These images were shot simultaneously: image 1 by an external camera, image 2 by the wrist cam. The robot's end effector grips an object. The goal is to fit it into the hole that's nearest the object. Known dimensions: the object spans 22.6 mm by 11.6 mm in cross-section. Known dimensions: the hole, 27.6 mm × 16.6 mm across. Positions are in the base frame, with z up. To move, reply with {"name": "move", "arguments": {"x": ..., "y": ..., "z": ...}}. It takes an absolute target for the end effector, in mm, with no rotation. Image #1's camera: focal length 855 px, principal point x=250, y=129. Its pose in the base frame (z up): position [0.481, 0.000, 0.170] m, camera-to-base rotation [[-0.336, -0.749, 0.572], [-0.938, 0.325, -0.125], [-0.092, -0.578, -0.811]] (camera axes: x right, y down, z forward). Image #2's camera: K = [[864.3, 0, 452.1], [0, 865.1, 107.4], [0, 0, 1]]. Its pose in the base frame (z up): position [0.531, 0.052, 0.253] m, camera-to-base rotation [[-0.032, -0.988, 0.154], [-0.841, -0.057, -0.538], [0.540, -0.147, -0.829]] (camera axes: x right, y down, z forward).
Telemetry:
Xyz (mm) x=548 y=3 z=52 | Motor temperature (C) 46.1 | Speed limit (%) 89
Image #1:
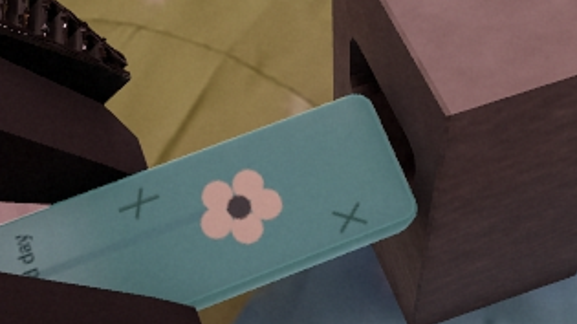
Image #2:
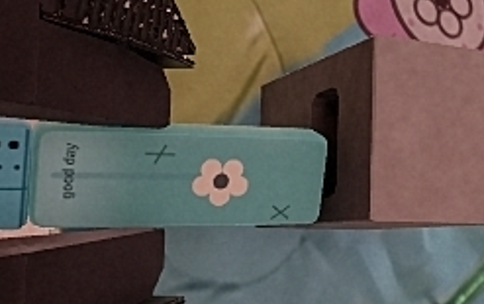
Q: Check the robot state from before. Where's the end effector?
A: x=548 y=3 z=52
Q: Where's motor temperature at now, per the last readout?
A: 46.1 C
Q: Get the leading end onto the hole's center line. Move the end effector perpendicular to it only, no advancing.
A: {"name": "move", "arguments": {"x": 556, "y": 3, "z": 51}}
